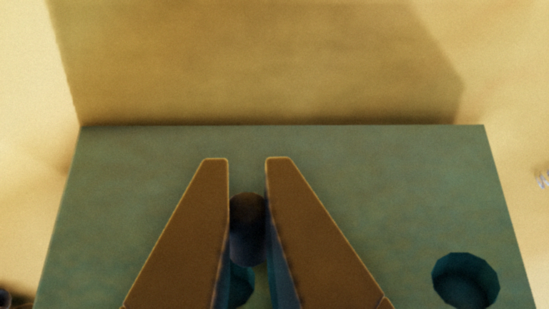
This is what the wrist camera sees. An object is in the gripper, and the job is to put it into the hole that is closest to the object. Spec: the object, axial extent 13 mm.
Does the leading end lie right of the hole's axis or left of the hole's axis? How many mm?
Right, 6 mm
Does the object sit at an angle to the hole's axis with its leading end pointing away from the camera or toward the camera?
Toward
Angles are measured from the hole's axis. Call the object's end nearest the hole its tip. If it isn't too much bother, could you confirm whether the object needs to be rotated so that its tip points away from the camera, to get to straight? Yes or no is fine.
Yes
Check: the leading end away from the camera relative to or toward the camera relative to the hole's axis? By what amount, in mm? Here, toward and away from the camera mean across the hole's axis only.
Away, 1 mm
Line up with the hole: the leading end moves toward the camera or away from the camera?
Toward
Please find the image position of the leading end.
(248, 252)
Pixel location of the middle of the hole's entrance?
(221, 281)
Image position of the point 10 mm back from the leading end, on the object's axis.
(247, 216)
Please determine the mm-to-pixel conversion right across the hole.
5.3
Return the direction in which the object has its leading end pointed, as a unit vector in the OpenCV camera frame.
[0.00, 0.73, 0.69]
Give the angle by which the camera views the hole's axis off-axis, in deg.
30 degrees
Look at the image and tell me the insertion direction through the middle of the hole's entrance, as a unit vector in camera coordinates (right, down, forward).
[0.01, 0.65, 0.76]
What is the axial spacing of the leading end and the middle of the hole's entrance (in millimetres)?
7 mm
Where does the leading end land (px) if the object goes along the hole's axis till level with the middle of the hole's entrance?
(249, 271)
